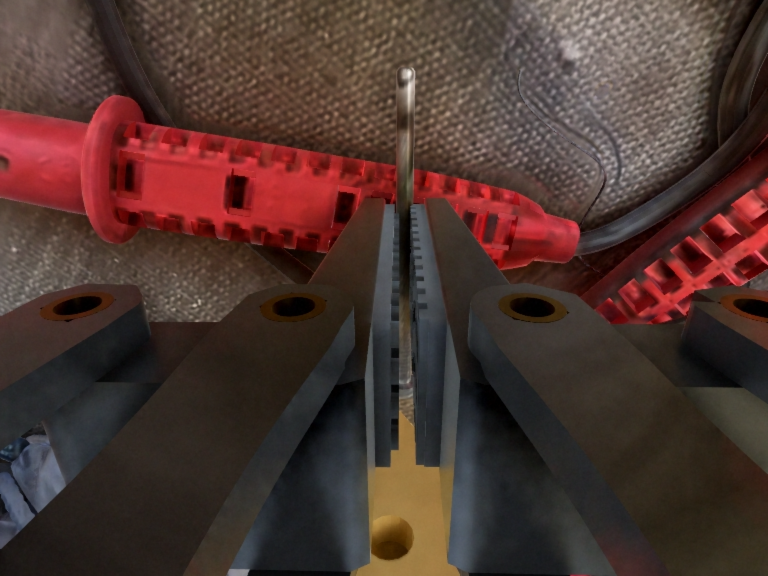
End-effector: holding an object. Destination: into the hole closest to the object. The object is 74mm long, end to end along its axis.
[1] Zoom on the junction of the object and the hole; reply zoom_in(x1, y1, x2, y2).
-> zoom_in(200, 166, 610, 576)
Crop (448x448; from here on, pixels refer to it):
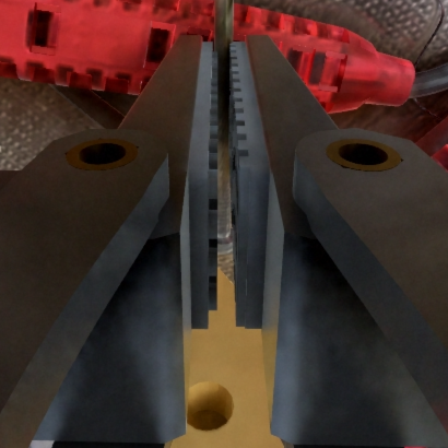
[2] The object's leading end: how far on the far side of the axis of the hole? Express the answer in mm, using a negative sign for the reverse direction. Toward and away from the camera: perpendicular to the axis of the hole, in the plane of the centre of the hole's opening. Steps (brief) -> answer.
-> Leading end at [222, 248], hole at [207, 405]
Gap along the axis ≈ 38.2 mm
Pushed straight in, it lands at [217, 359]
Its miss has a component of 46.5 px farther from the camera
Scale that way ≈ 3.59 px/mm
Offset = 46.5 / 3.59 = 13.0 mm
Answer: 13.0
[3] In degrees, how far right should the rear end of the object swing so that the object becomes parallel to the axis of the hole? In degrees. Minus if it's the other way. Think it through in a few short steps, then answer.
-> Leading end at [222, 248]
50 mm back along its center line: [224, 28]
If it were straight, that would be at [230, 37]
The difference has a component of 6.0 px left
At about 5.4 px/mm, that's 6.0 / 5.4 = 1.1 mm
Its rear end leans asin(1.1 / 50) = 1° that way, so its leading end points right
Answer: 1
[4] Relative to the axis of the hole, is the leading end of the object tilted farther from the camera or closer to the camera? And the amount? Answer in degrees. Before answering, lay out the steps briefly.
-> If it were straight, the object would be seen about 48° from end-on
It's seen about 55° from end-on
Its rear end leans 55 - 48 = 7° farther from the camera, so its leading end points closer to the camera
Answer: Closer, 7 degrees
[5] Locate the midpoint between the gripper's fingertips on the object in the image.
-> [223, 96]
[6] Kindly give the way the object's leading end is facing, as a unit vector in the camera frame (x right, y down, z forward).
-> [0.01, 0.93, 0.38]
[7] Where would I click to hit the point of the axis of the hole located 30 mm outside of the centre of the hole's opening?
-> [209, 319]
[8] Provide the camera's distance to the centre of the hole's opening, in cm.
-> 14.2 cm
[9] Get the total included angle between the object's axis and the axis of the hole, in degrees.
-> 7 degrees
